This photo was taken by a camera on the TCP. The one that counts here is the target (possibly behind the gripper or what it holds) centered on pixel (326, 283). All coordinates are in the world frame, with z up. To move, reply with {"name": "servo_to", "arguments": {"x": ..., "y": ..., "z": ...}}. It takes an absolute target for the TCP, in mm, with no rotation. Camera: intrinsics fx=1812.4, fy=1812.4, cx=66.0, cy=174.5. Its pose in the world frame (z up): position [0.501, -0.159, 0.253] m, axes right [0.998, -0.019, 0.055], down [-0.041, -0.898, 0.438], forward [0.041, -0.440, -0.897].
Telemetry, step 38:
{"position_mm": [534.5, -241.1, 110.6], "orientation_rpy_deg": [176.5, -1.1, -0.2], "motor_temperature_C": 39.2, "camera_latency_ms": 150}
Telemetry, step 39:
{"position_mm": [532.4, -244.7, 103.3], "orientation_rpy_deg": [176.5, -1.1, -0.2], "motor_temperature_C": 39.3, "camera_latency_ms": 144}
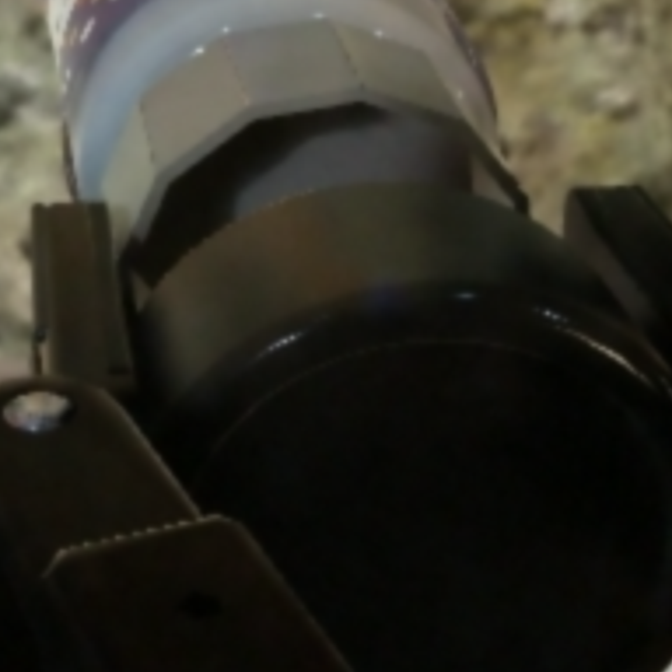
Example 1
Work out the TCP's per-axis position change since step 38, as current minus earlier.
[-2.1, -3.6, -7.3]

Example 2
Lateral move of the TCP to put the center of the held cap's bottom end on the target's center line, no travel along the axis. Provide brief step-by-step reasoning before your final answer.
Now at [532.4, -244.7, 103.3]
Move by [-0.6, 3.3, 0.0]
x: 532.4 - 0.6 = 531.8
y: -244.7 + 3.3 = -241.4
z: 103.3 + 0.0 = 103.3
Answer: {"name": "servo_to", "arguments": {"x": 531.8, "y": -241.4, "z": 103.3}}
